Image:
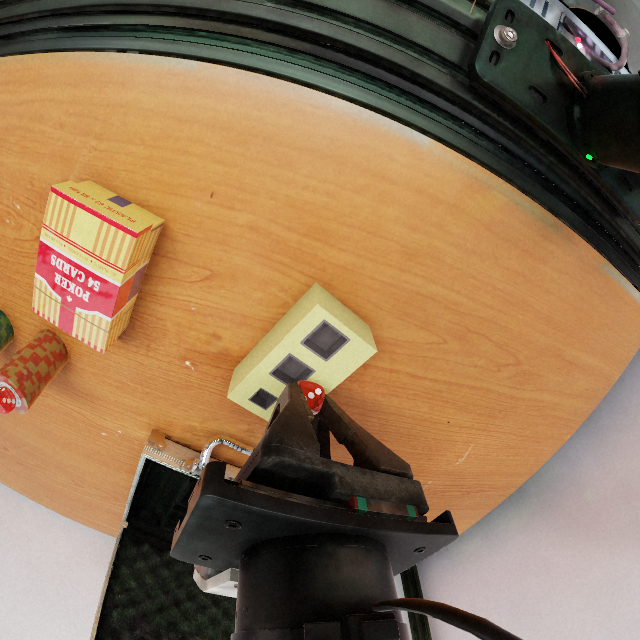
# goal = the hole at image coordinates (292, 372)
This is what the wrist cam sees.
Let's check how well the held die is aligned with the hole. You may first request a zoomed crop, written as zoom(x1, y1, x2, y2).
zoom(250, 300, 370, 420)
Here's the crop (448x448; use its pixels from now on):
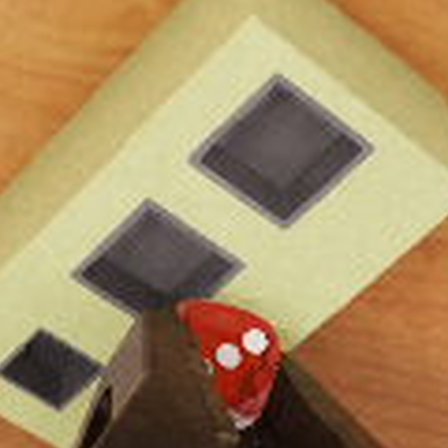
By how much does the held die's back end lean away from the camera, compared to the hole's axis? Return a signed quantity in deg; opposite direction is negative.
33
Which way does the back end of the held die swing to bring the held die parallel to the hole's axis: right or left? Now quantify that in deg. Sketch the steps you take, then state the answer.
Leading end at [226, 317]
10 mm back along its center line: [210, 377]
If it were straight, that would be at [228, 360]
The difference has a component of 16.7 px left
At about 6.56 px/mm, that's 16.7 / 6.56 = 2.5 mm
Its back end leans asin(2.5 / 10) = 14° that way, so its leading end points right
Answer: right, 14 deg
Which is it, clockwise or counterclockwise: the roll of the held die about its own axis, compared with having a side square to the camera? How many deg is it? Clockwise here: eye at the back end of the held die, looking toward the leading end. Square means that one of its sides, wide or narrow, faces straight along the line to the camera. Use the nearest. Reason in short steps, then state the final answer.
Across its leading end, its midline runs from [179, 302] to [272, 333]
Square to the camera, that would run from [178, 304] to [275, 330]
So it's rolled about 12° clockwise
Answer: clockwise, 12 deg
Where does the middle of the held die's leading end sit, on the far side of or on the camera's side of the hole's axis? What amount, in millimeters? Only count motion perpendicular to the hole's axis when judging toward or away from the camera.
camera's side, 3.9 mm
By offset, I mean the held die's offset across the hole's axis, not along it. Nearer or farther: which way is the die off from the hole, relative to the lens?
Nearer
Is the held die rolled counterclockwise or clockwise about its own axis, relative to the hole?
counterclockwise
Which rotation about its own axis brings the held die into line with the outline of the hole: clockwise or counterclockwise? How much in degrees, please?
clockwise, 21 deg
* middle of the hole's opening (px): [157, 270]
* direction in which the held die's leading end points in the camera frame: [0.24, -0.85, 0.46]
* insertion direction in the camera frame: [-0.04, -0.49, 0.87]
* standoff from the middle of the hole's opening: 16.7 mm
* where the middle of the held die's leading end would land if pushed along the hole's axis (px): [224, 253]
